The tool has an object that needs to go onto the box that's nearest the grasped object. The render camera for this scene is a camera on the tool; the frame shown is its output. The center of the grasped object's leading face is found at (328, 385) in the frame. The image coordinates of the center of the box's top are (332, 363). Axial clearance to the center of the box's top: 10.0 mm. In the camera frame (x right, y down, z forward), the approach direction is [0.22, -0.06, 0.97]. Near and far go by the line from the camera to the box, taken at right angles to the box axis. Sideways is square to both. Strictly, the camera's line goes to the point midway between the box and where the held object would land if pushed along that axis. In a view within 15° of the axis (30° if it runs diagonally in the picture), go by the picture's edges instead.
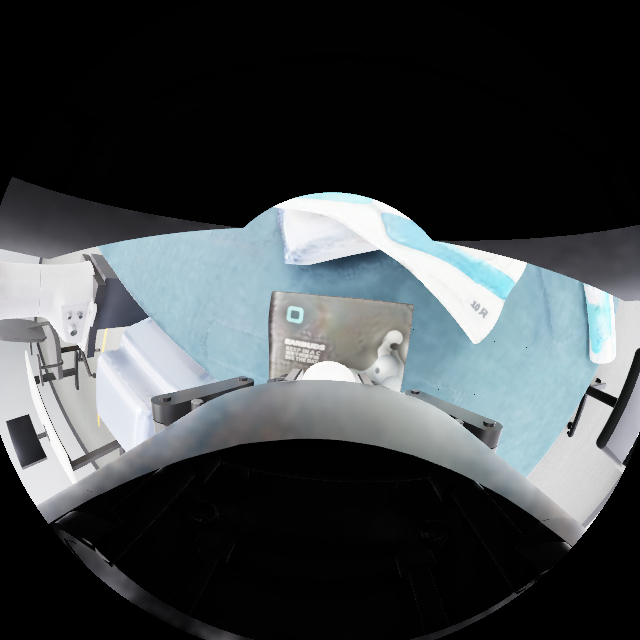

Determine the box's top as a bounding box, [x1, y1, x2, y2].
[263, 289, 414, 431]

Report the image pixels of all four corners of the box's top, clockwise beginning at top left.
(270, 289), (414, 304), (391, 431), (263, 408)

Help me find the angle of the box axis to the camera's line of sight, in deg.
17°

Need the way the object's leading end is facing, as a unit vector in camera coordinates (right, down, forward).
[0.07, -0.24, 0.97]

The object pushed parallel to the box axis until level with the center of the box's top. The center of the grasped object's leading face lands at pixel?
(330, 381)

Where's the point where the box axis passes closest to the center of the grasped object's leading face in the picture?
(329, 366)

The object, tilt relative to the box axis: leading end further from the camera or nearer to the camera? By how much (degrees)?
Nearer, 5°

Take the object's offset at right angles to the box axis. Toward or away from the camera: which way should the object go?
Toward the camera

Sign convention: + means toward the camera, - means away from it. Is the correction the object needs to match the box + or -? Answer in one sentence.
The correction is +.

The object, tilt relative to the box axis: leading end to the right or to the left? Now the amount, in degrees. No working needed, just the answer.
Left, 13°
